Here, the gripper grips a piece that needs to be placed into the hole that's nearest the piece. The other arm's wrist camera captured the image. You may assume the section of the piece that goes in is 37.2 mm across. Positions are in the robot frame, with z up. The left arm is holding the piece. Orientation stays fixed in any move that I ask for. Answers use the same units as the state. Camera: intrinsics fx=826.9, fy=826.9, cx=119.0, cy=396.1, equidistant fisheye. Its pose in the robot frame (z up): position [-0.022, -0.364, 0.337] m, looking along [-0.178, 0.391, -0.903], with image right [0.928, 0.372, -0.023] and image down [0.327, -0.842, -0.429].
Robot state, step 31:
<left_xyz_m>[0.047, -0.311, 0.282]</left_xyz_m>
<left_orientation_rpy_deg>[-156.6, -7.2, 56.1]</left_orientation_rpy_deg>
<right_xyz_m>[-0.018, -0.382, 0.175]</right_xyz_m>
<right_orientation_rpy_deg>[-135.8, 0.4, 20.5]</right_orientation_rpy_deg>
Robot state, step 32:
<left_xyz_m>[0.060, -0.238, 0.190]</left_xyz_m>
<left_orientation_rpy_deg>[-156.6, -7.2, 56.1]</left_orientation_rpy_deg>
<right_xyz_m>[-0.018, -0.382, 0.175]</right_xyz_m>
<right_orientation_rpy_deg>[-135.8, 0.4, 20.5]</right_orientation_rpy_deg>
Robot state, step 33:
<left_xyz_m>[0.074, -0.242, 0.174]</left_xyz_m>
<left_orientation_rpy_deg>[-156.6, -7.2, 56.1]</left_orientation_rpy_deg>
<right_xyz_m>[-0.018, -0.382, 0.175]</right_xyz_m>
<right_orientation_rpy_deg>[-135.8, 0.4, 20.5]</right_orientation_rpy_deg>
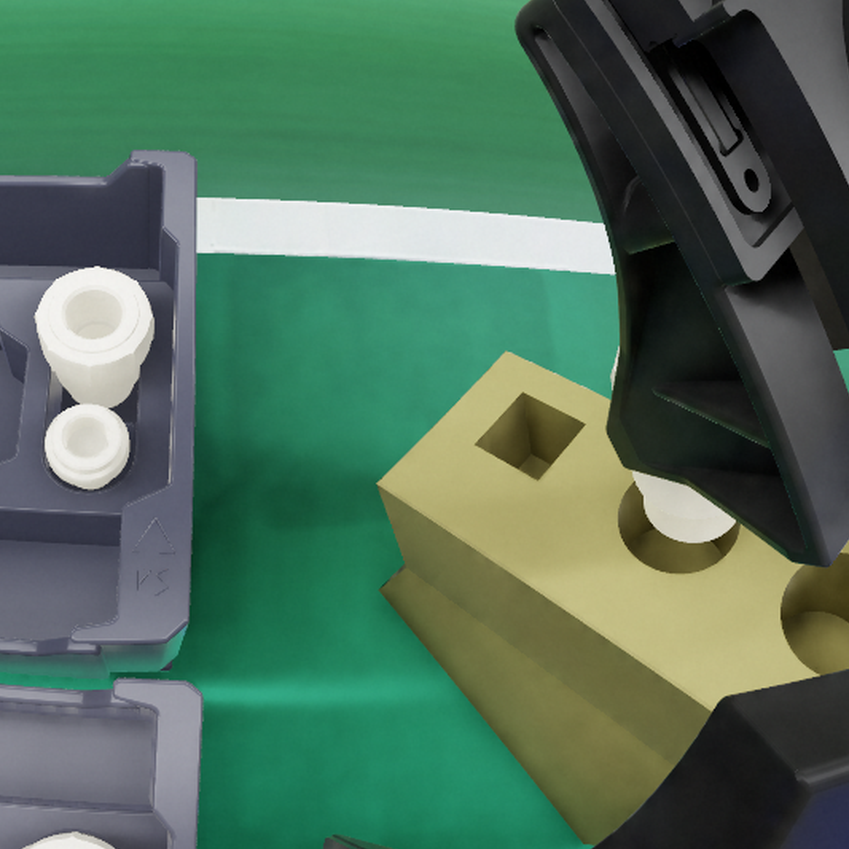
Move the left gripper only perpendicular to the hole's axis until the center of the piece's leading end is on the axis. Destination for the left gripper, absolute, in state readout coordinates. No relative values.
[0.071, -0.242, 0.172]
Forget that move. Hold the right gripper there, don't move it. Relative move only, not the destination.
[0.000, 0.000, 0.000]
